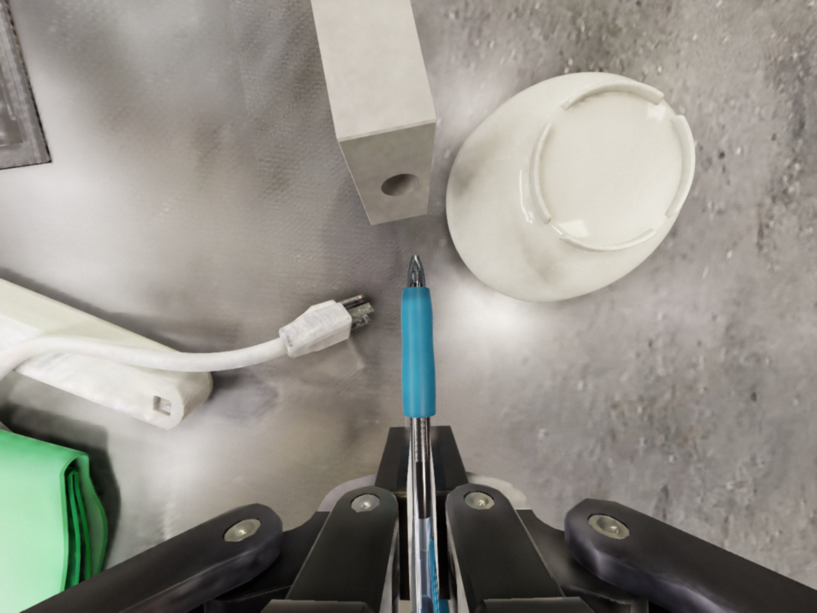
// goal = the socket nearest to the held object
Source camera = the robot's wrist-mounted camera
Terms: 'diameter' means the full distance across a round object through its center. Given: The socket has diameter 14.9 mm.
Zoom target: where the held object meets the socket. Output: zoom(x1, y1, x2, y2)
zoom(300, 110, 560, 370)
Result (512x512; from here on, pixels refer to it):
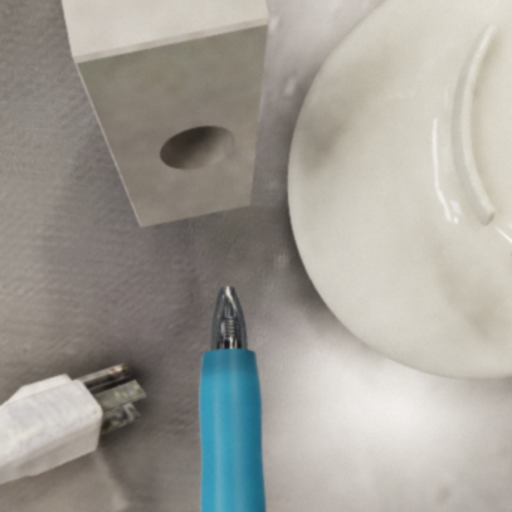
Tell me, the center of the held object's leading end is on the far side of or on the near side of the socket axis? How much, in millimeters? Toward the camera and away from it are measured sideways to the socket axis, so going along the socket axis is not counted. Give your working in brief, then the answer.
Leading end at [227, 288], socket at [198, 149]
Gap along the axis ≈ 29.0 mm
Pushed straight in, it lands at [196, 140]
Its miss has a component of 8.5 px to the near side
Scale that way ≈ 2.77 px/mm
Offset = 8.5 / 2.77 = 3.1 mm
So: 3.1 mm to the near side
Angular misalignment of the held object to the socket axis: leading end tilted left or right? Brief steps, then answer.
Leading end at [227, 288]
30 mm back along its center line: [232, 453]
If it were straight, that would be at [260, 450]
The difference has a component of 28.2 px left
At about 5.68 px/mm, that's 28.2 / 5.68 = 5.0 mm
Its tail end leans asin(5.0 / 30) = 10° that way, so its leading end points right
So: Right
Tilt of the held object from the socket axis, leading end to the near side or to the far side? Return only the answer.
Far side
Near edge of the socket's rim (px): [193, 127]
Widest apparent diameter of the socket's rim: 77 px
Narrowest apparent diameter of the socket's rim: 40 px
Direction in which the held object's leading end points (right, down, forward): [-0.03, -0.99, 0.16]
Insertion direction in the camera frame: [-0.20, -0.98, 0.10]
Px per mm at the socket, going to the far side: 2.7
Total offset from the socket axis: 3.1 mm
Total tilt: 10 degrees
